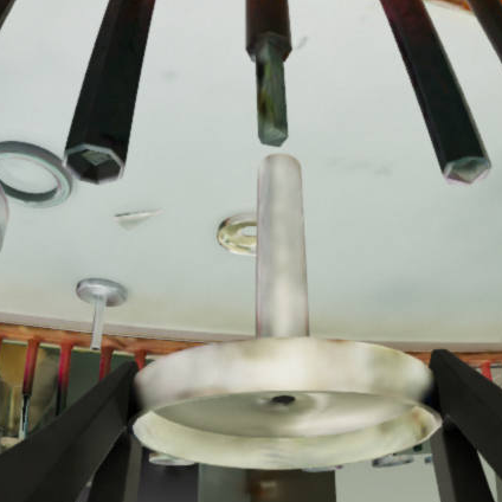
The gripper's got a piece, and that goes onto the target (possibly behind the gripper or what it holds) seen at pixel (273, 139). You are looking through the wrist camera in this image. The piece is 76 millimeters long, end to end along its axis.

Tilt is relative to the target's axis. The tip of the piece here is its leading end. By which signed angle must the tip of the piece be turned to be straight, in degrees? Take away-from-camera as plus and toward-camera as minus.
-6.3°
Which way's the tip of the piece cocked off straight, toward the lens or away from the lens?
Away
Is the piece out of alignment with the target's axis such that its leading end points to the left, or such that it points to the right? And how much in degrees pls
0.2 degrees right
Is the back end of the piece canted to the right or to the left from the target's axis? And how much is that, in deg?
0.2 degrees left
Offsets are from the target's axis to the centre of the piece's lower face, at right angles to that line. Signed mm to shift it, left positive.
1.7 mm
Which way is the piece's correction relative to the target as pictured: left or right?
Left
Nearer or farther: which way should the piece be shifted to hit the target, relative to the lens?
Nearer
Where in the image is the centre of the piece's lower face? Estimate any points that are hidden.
(279,168)
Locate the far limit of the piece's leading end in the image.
(279,183)
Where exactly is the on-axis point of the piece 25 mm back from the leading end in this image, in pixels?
(280,240)
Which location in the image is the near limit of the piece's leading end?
(279,153)
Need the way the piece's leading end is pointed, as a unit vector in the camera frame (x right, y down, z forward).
[-0.02, -0.80, 0.60]
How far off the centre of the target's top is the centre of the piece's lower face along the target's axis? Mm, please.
10.2 mm
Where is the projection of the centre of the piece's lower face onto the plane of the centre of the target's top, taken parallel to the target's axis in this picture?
(278,141)
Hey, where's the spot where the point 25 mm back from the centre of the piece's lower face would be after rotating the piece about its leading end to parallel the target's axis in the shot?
(280,246)
